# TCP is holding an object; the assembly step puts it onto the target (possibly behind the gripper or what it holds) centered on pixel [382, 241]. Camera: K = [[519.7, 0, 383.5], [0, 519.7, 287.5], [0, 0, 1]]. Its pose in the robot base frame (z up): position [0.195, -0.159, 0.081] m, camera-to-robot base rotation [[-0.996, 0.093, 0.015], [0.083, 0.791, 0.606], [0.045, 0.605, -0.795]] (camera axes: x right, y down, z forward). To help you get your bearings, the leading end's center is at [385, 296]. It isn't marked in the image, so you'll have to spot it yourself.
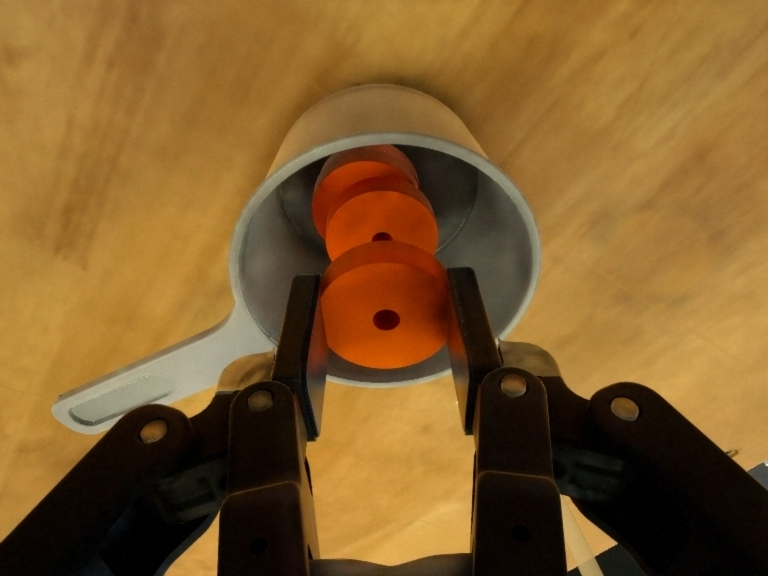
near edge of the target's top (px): [378, 190]
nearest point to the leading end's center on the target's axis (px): [386, 301]

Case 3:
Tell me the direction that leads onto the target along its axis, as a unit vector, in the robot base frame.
[0.00, 0.00, -1.00]
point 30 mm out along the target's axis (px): [386, 299]

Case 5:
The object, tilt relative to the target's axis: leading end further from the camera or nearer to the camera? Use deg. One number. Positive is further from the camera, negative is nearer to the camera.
0

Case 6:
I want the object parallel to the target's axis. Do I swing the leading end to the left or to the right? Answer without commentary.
left

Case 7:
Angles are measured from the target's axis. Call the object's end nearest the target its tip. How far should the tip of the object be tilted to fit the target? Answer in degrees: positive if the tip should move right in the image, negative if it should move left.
-2°
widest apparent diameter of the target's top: 113 px
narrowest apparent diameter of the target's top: 95 px
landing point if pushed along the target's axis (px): [381, 236]
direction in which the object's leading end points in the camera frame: [-0.01, -0.61, 0.79]

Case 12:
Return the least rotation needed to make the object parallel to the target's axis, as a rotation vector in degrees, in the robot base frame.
[0, -2, 0]
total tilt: 2°
